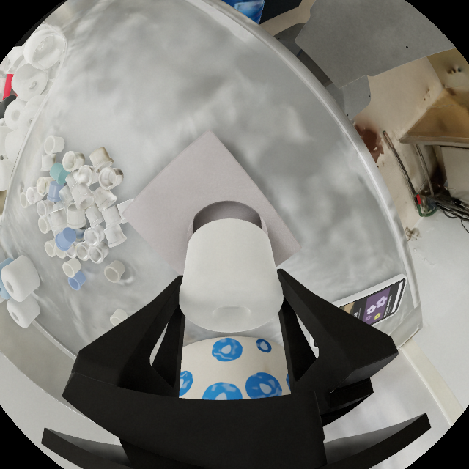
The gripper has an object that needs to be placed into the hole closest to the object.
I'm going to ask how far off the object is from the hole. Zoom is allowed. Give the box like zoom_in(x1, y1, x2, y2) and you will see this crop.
zoom_in(140, 160, 320, 340)
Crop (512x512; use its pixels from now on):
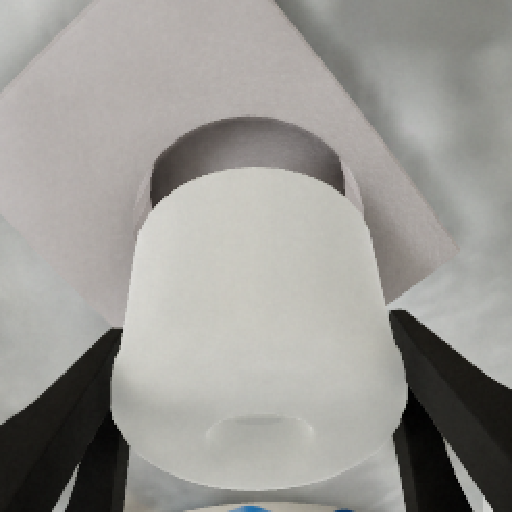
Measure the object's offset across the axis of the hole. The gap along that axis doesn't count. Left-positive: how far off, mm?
-1.0 mm
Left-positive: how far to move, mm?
1.0 mm
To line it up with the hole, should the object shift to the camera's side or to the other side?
the camera's side
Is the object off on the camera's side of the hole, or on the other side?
the other side
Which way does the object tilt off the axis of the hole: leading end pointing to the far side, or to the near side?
near side
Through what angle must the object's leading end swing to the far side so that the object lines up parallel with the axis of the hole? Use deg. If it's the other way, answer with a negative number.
18
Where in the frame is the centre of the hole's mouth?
(249, 231)
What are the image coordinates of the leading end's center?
(254, 265)
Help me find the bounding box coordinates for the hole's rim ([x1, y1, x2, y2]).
[133, 115, 364, 331]
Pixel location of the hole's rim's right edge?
(364, 226)
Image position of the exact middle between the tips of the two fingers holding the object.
(257, 341)
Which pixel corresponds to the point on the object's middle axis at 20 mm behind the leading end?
(256, 329)
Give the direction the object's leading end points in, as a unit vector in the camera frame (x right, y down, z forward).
[-0.04, -0.63, 0.78]
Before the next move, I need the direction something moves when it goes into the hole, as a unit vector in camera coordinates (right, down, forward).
[-0.04, -0.35, 0.94]
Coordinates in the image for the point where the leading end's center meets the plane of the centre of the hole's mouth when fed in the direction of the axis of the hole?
(253, 248)
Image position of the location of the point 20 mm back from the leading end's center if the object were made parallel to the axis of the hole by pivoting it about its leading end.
(256, 306)
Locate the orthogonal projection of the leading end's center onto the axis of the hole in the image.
(249, 247)
